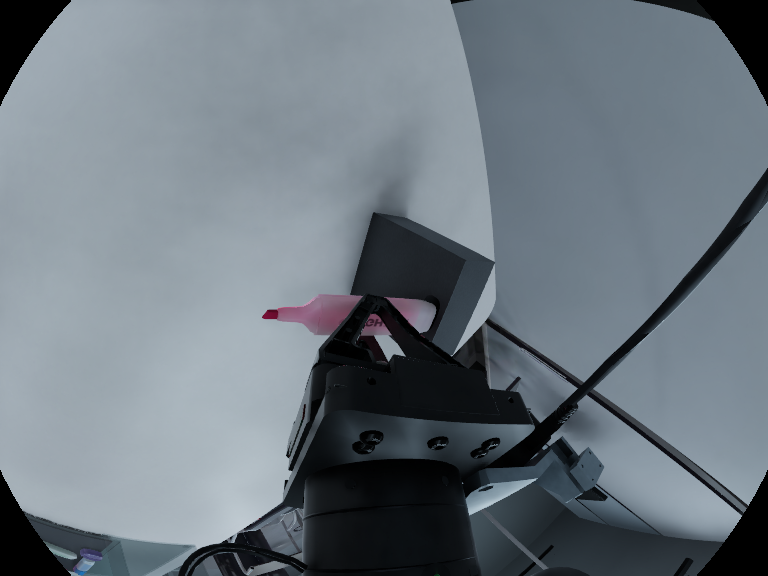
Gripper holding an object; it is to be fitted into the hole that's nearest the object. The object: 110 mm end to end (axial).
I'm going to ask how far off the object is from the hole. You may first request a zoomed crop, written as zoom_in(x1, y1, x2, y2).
zoom_in(260, 230, 470, 440)
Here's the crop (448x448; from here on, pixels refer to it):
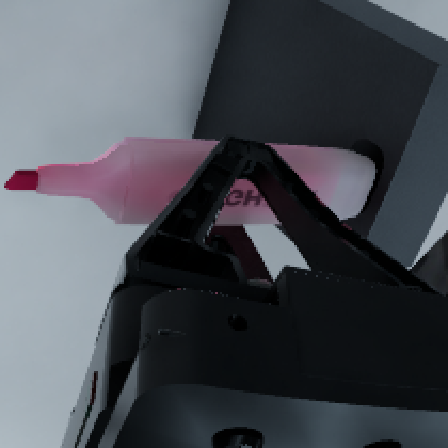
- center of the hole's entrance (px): (358, 177)
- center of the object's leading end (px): (360, 186)
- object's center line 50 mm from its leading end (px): (223, 184)
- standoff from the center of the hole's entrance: 2.4 mm
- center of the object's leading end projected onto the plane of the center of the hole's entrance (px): (365, 185)
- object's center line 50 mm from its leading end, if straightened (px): (240, 207)
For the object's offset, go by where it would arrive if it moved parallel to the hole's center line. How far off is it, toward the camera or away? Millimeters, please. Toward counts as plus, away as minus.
+2.1 mm
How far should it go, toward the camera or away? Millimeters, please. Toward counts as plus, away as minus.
-2.1 mm
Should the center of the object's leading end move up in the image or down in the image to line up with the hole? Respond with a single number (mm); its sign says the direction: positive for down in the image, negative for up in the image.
-3.0
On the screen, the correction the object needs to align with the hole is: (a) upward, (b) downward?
(a) upward
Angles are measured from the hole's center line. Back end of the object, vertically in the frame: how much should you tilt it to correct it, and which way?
8°, down
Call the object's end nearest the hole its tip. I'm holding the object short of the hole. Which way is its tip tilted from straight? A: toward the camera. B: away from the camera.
A
